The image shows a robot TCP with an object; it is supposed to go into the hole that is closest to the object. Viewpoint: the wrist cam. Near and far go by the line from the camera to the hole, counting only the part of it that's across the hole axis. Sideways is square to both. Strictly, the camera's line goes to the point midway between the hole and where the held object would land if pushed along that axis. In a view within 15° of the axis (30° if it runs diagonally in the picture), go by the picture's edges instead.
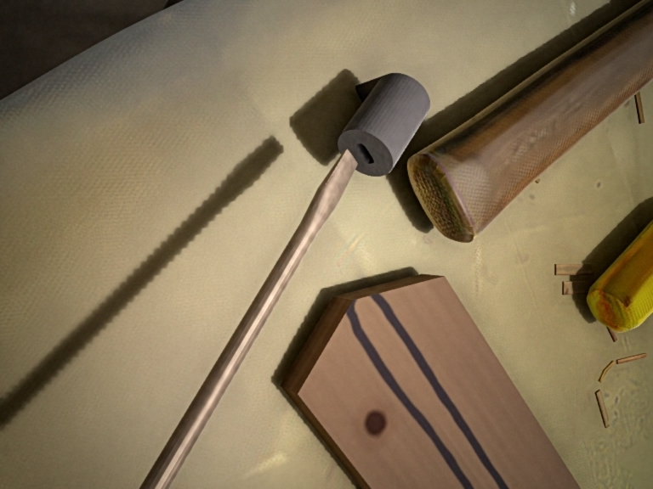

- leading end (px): (351,156)
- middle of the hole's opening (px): (364,153)
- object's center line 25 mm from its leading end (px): (318,212)
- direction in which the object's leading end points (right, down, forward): [0.42, -0.74, 0.52]
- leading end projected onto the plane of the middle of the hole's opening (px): (364,137)

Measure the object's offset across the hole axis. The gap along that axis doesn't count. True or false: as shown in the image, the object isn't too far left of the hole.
False

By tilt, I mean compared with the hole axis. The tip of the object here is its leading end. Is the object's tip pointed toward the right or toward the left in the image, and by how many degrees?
Toward the left, 2.9°

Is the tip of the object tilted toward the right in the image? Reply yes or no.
no

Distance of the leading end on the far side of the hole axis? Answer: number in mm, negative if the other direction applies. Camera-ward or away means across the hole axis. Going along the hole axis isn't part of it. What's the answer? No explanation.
-6.9

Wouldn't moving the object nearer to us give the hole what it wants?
No
